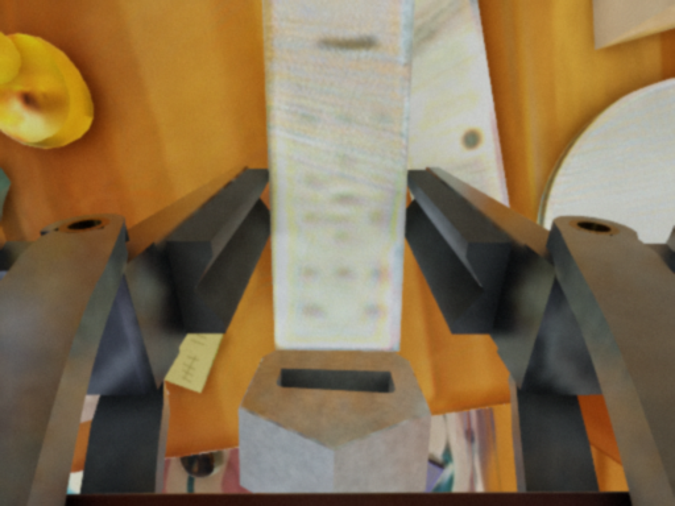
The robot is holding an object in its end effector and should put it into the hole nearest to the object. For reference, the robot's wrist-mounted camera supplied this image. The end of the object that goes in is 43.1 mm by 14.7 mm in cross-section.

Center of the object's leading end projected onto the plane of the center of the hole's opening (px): (335, 391)
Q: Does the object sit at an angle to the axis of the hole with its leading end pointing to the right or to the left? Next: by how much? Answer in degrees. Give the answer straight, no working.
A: Right, 1°
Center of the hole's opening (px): (335, 380)
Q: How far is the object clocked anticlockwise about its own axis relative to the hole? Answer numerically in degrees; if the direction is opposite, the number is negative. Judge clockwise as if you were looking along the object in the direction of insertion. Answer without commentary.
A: 0
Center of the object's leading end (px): (336, 345)
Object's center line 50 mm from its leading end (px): (337, 202)
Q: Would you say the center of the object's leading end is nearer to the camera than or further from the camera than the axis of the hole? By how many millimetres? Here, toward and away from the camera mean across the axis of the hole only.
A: Nearer, 8.0 mm
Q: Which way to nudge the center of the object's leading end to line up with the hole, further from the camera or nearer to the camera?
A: Further
